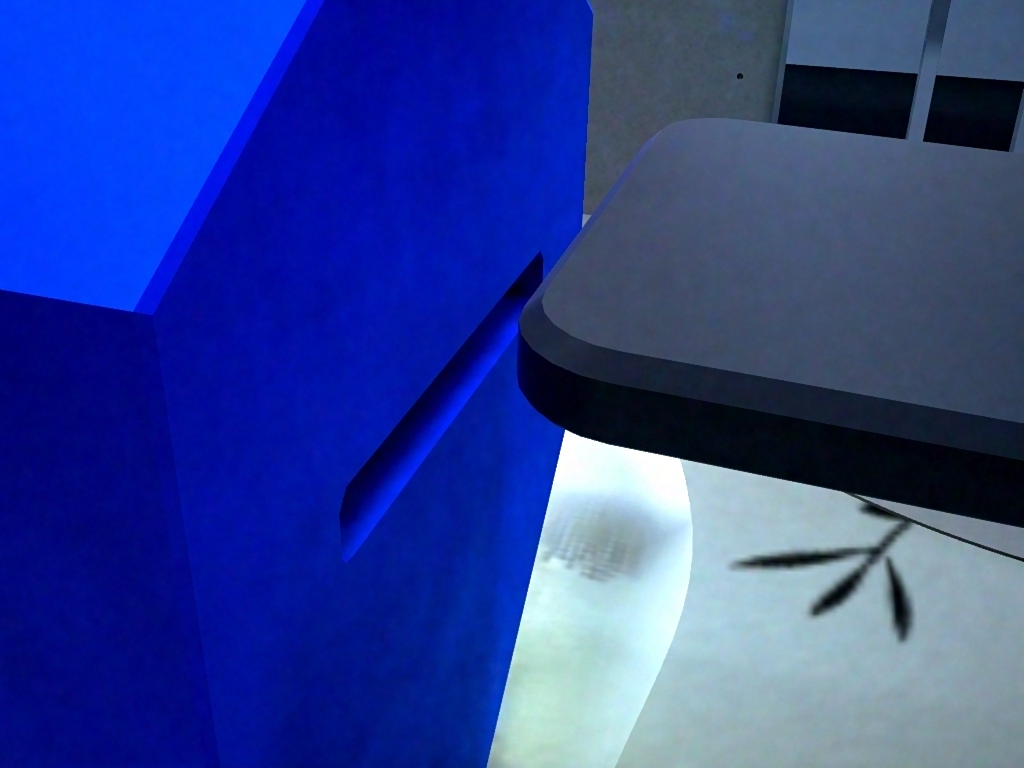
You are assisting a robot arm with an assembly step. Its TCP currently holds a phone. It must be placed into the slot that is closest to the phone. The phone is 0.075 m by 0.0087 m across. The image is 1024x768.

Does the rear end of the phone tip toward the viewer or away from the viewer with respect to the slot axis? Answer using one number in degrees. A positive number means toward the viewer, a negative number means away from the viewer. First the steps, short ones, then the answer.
Leading end at (594, 230)
30 mm back along its center line: (867, 271)
If it were straight, that would be at (868, 265)
The difference has a component of 0.1 px away from the viewer
At about 0.82 px/mm, that's 0.1 / 0.82 = 0.1 mm
Its rear end leans asin(0.1 / 30) = 0° that way
=> 0
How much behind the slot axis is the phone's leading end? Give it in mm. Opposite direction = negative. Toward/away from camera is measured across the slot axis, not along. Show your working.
Leading end at (594, 230), slot at (463, 375)
Gap along the axis ≈ 18.7 mm
Pushed straight in, it lands at (440, 210)
Its miss has a component of 46.8 px toward the viewer
Scale that way ≈ 2.56 px/mm
Offset = 46.8 / 2.56 = 18.3 mm
=> -18.3
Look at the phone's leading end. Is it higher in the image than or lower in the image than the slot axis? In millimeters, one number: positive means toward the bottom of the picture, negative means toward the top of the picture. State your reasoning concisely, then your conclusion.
Leading end at (594, 230), slot at (463, 375)
Gap along the axis ≈ 18.7 mm
Pushed straight in, it lands at (440, 210)
Its miss has a component of 159.4 px toward the top of the picture
Scale that way ≈ 7.93 px/mm
Offset = 159.4 / 7.93 = 20.1 mm
=> -20.1
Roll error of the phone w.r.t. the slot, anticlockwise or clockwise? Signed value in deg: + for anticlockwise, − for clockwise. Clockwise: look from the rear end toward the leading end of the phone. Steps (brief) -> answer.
Across its leading end, its midline runs from (591, 262) to (596, 197)
Matched to the slot, that would run from (591, 262) to (596, 196)
So it's rolled about 1° anticlockwise
=> 1
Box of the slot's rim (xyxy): [339, 255, 542, 562]
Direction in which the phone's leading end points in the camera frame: [-0.95, -0.18, 0.25]
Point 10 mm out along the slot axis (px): (534, 387)
